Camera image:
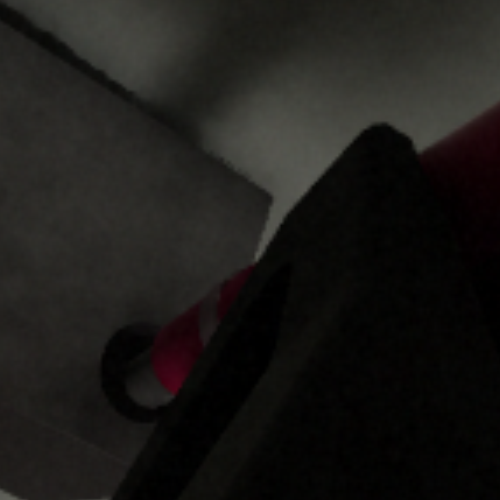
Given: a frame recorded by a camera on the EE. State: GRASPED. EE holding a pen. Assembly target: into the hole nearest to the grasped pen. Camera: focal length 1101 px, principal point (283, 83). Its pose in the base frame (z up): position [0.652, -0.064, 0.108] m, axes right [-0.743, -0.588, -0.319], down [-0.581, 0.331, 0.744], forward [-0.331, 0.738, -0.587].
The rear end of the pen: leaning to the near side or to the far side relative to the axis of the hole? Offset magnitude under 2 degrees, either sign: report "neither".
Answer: Near side
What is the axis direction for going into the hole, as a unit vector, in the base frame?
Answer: [0.00, 1.00, 0.00]
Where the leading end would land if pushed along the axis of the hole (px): (140, 382)
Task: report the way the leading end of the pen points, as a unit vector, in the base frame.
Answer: [-0.17, 0.99, -0.01]
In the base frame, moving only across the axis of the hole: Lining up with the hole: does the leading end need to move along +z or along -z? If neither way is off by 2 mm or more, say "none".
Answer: none
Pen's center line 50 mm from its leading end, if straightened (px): (411, 310)
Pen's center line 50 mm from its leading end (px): (339, 271)
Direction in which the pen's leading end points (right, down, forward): [-0.45, 0.42, 0.79]
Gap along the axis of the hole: 0.22 cm
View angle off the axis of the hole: 30 degrees
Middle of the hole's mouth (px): (144, 371)
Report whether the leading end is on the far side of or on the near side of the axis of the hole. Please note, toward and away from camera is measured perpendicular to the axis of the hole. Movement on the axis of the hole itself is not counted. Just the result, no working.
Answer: Near side
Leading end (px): (148, 380)
